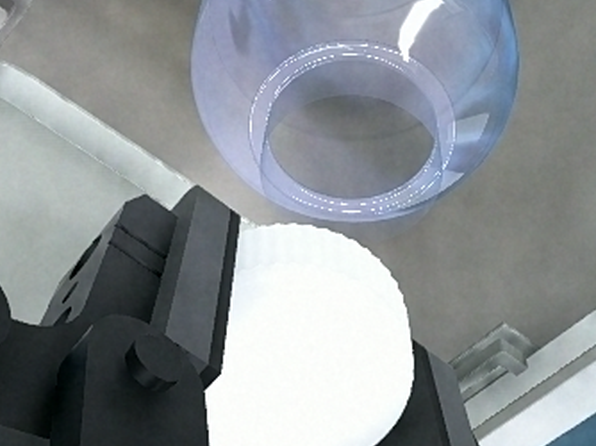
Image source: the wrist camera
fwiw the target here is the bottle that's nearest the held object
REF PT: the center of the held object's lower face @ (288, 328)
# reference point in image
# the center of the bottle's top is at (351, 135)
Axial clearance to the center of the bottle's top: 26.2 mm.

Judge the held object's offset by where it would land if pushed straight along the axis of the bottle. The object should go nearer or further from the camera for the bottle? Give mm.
Nearer, 14.2 mm.

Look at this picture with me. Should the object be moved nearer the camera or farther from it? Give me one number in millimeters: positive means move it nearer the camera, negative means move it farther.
+14.2 mm

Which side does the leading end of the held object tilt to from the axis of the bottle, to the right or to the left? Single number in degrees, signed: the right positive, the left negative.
-3

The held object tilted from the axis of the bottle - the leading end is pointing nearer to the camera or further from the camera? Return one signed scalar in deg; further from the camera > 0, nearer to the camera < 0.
11

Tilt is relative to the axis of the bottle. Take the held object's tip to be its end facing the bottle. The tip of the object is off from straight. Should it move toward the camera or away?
toward
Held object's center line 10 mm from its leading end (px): (287, 374)
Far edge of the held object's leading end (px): (285, 424)
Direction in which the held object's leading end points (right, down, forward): [0.01, -0.38, 0.93]
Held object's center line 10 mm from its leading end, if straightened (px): (282, 385)
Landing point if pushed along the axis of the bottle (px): (299, 209)
